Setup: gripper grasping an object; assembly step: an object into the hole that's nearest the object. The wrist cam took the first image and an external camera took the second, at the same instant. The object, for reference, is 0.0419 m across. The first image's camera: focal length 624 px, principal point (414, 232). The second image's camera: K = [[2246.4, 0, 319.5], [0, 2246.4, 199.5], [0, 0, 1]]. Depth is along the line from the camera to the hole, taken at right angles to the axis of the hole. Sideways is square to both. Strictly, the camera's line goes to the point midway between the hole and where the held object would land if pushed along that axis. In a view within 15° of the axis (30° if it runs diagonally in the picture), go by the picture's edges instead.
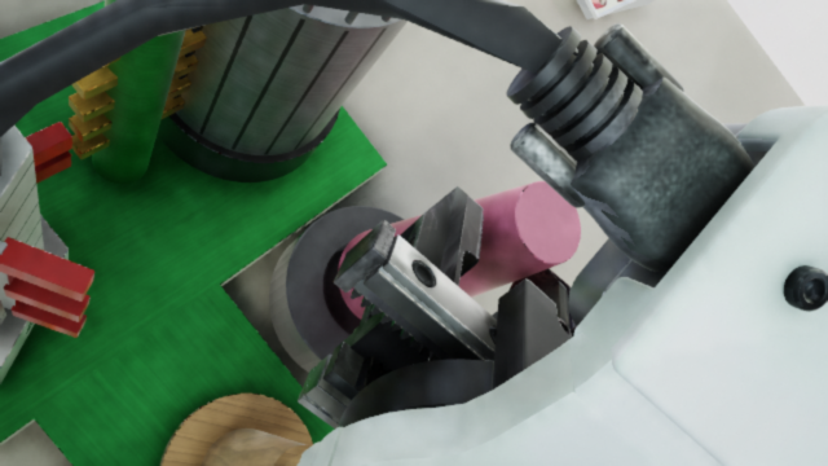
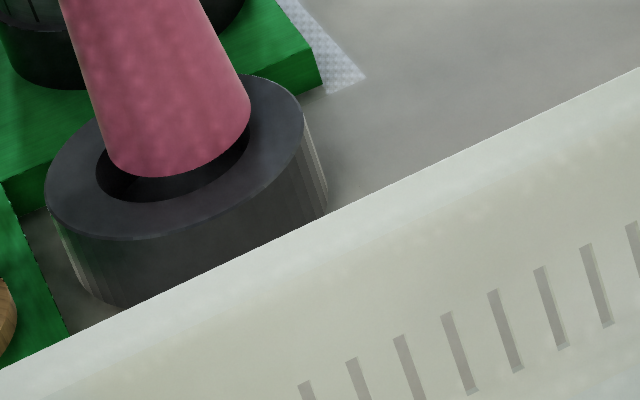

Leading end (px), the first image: (383, 277)
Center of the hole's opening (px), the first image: (373, 289)
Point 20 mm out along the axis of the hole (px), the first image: (393, 278)
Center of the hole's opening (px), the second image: (172, 151)
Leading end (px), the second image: (178, 125)
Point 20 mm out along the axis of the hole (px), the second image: (150, 93)
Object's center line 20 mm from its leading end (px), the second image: (155, 71)
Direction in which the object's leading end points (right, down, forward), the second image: [0.27, 0.72, 0.64]
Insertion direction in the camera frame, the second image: [0.26, 0.78, 0.57]
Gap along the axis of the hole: 6 mm
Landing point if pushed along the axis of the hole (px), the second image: (185, 143)
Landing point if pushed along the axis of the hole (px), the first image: (377, 280)

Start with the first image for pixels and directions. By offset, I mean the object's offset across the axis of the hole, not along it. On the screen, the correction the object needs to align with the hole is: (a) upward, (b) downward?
(b) downward

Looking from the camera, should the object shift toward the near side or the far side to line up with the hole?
Near side

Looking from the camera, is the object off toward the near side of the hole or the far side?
Far side

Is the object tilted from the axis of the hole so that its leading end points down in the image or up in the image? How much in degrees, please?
5 deg up

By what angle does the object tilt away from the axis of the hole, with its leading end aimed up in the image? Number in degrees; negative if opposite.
5

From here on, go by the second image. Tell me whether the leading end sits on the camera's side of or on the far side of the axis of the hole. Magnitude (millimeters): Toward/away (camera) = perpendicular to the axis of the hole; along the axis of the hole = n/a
2 mm to the far side

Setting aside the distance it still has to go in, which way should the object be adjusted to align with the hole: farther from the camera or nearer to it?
Nearer
